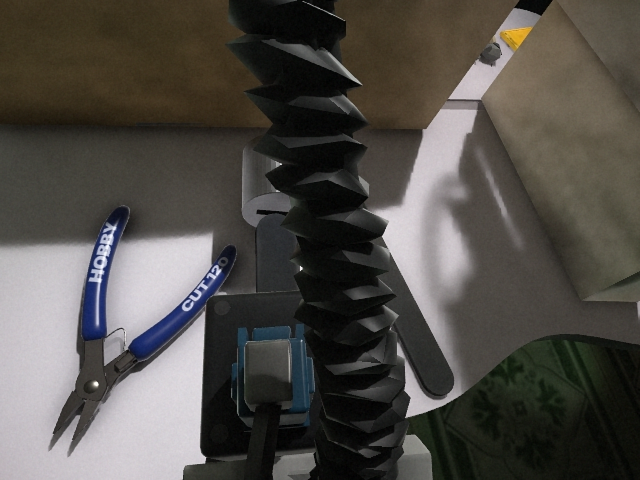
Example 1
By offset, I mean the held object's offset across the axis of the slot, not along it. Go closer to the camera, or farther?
Farther.
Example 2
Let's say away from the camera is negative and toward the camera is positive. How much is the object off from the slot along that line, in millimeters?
+11.1 mm
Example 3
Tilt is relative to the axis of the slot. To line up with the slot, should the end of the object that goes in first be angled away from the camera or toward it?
away
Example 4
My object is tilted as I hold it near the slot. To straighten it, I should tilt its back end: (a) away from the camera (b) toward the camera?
b
